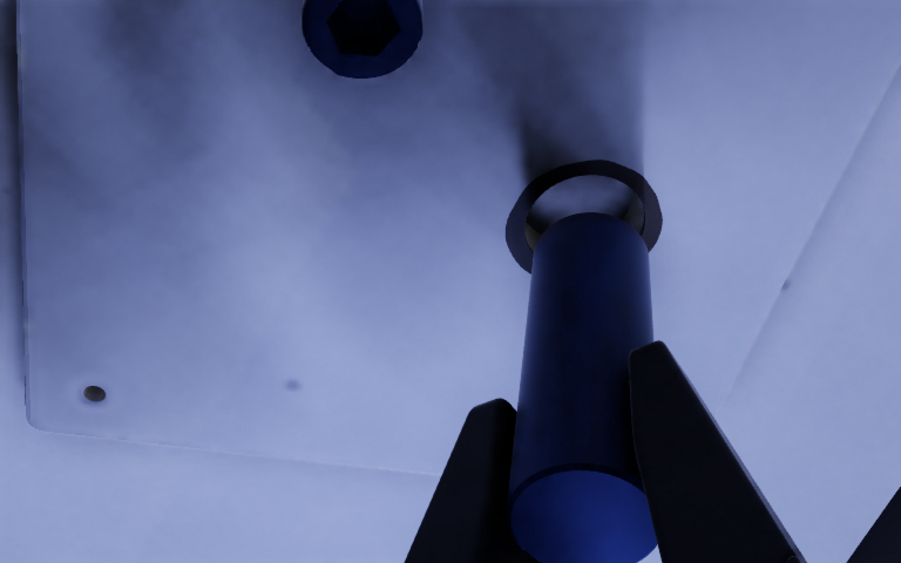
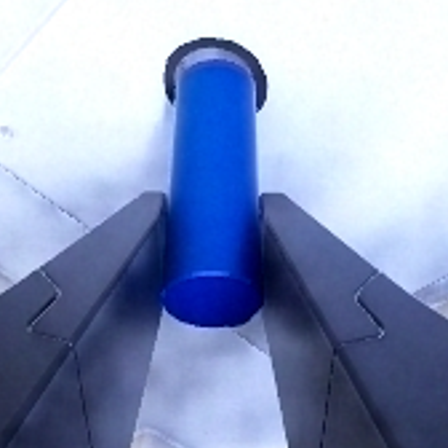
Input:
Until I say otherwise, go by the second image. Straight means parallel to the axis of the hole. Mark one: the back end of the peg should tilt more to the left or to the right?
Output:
left
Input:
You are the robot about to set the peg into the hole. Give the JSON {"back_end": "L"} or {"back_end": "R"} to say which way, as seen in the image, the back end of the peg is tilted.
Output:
{"back_end": "R"}
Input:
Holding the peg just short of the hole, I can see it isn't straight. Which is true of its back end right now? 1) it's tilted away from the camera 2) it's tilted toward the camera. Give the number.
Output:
1
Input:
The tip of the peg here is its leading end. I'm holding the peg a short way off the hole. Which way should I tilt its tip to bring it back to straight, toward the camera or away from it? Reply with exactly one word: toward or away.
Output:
away
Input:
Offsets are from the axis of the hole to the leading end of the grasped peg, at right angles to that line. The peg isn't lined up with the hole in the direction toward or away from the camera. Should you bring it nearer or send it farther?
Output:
Farther
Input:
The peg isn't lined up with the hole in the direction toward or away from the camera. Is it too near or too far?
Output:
Too near
